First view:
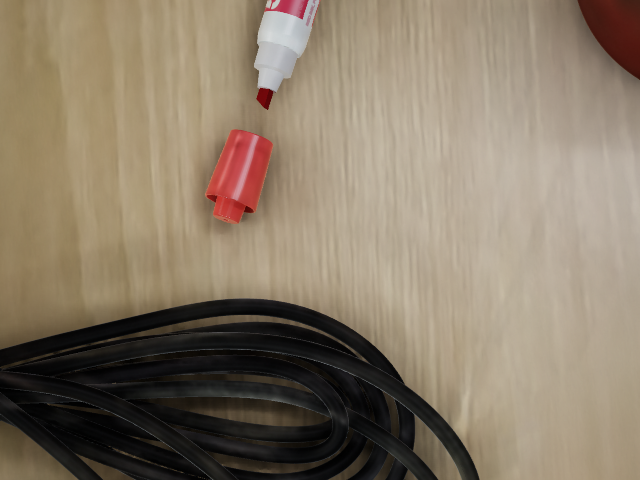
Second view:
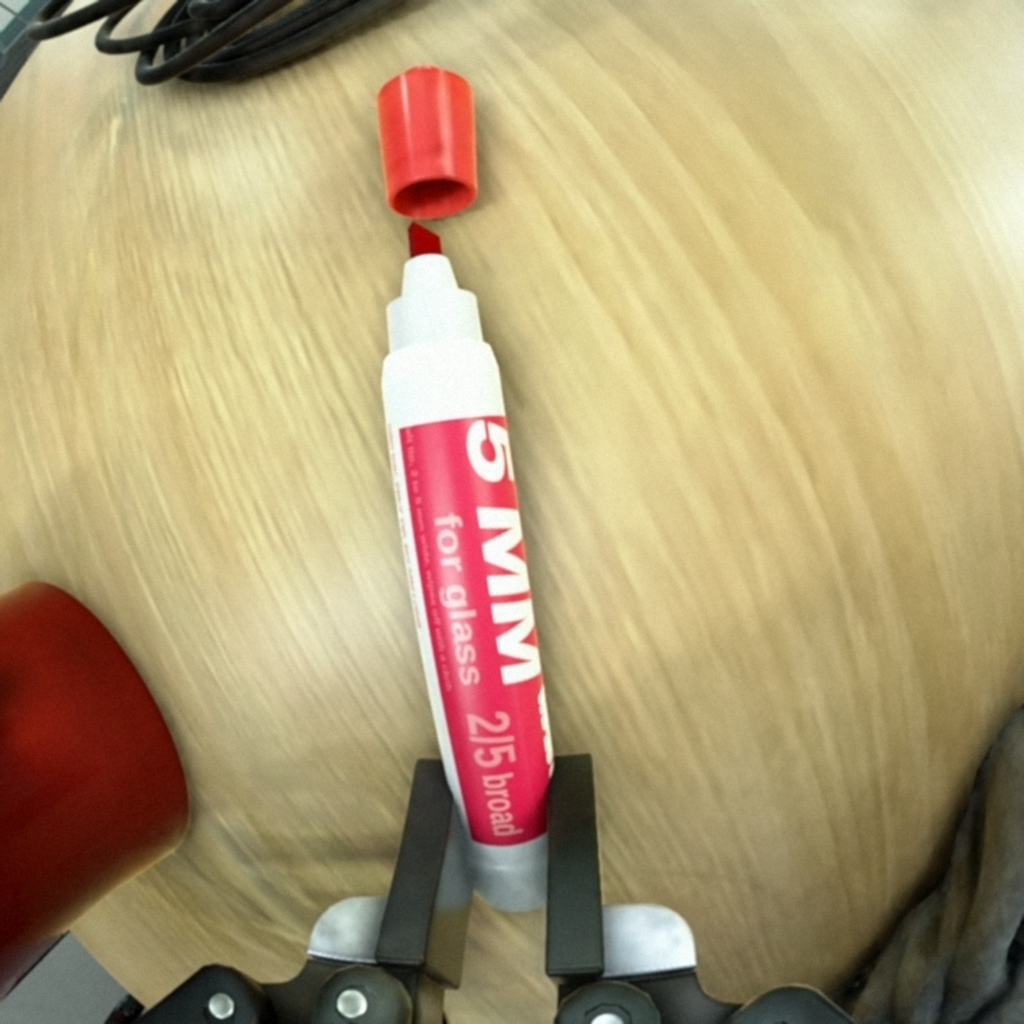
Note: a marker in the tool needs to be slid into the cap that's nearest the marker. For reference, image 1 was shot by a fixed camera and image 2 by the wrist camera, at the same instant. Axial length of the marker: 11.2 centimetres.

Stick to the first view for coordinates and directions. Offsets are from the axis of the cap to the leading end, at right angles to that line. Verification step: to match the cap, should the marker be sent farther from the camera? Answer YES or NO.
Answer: YES
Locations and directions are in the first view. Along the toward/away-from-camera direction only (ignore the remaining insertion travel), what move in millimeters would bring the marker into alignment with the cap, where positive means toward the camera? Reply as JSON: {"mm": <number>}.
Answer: {"mm": -8.0}
